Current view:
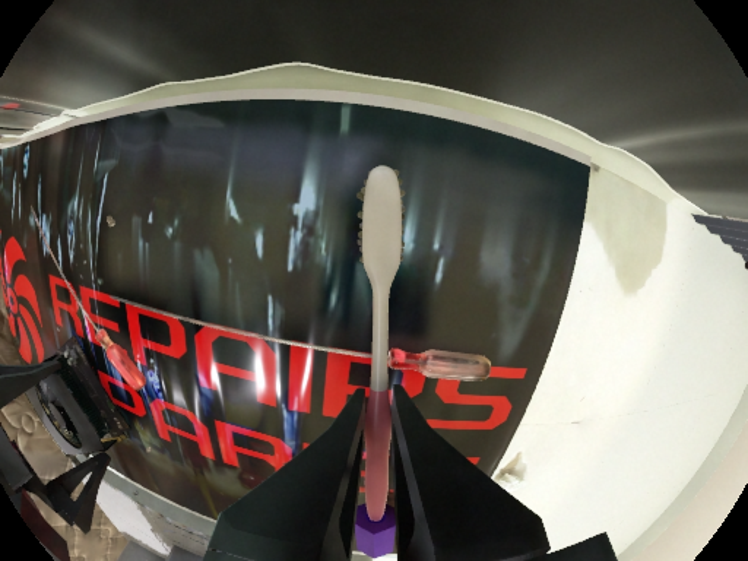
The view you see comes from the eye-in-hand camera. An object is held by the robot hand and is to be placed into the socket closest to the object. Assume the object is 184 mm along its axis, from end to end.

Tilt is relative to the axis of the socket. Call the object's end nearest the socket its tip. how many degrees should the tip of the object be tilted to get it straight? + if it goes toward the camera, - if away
+4.6°
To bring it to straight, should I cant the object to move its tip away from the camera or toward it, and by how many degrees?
Tip toward the camera, 4.6°
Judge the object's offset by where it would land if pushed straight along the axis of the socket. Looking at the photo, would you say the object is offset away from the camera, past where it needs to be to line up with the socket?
No
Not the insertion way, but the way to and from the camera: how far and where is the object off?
3.6 mm too close to the camera
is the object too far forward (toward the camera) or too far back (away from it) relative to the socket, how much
too far forward, 3.6 mm
